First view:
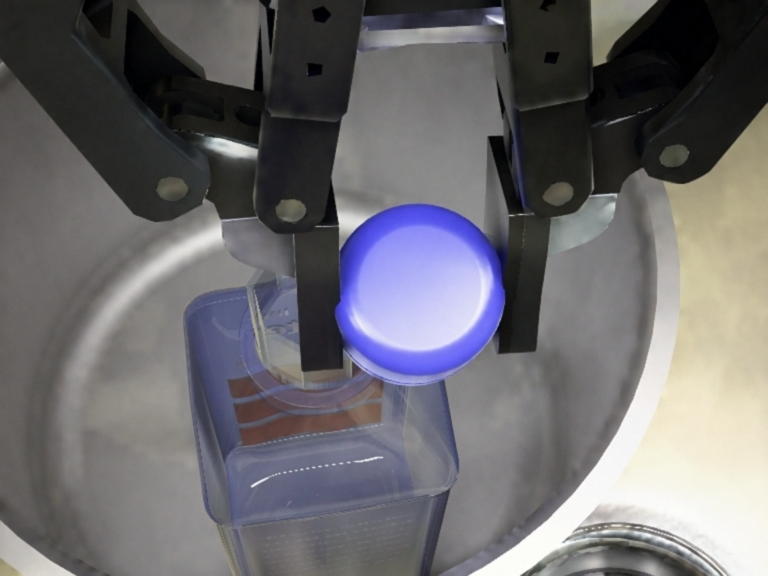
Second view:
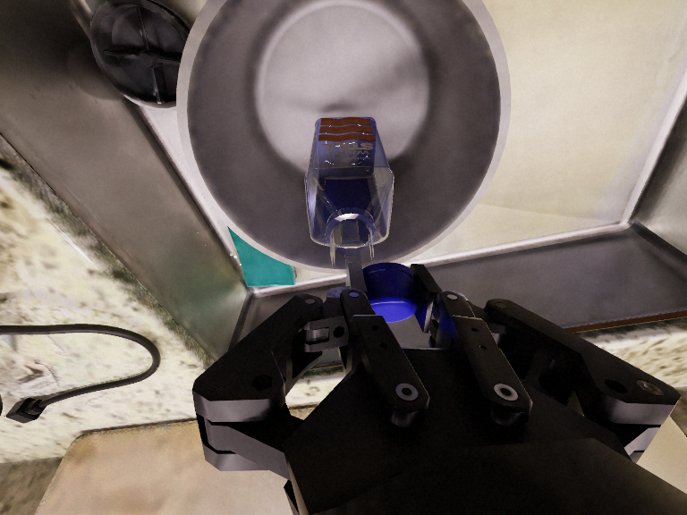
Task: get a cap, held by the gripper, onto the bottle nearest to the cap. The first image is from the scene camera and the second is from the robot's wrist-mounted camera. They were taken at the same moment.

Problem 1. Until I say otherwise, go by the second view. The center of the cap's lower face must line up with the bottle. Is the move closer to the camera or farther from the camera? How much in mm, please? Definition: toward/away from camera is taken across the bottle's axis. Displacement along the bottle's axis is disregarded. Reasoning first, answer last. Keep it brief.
The second view: leading end at x=384, y=277, bottle at x=352, y=257
The first view: leading end at x=411, y=303, bottle at x=311, y=293
Let g be the gap along the axis, d the offset away from the second view's camera, and s the offset to the right in the second view
s ≈ 16.9 mm
In the second view it looks 12.4 mm out along the axis: 0.64 g + 0.77 d - 0.06 s = 12.4
In the first view it looks -3.1 mm out along the axis: 0.43 g - 0.88 d + 0.19 s = -3.1
Solving: g = 7.8 mm, d = 11.0 mm
So: Closer, 11.0 mm
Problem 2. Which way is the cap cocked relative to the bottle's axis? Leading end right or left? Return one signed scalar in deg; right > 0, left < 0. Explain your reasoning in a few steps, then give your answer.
Leading end at x=384, y=277
20 mm back along its center line: x=387, y=309
If it were straight, that would be at x=389, y=303
The difference has a component of 2.5 px left
At about 1.92 px/mm, that's 2.5 / 1.92 = 1.3 mm
Its back end leans asin(1.3 / 20) = 4° that way, so its leading end points right
So: +4
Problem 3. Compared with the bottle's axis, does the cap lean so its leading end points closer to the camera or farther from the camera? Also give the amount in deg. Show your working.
Leading end at x=384, y=277
20 mm back along its center line: x=387, y=309
If it were straight, that would be at x=389, y=303
The difference has a component of 7.2 px farther from the camera
At about 1.24 px/mm, that's 7.2 / 1.24 = 5.8 mm
Its back end leans asin(5.8 / 20) = 17° that way, so its leading end points closer to the camera
So: Closer, 17 deg
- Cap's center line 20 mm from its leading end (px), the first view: x=418, y=288
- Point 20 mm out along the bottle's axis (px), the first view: x=308, y=247
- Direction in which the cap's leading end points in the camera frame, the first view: [-0.05, 0.14, 0.99]
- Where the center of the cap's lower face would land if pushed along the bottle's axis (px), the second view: x=383, y=267
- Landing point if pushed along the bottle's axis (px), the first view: x=409, y=319
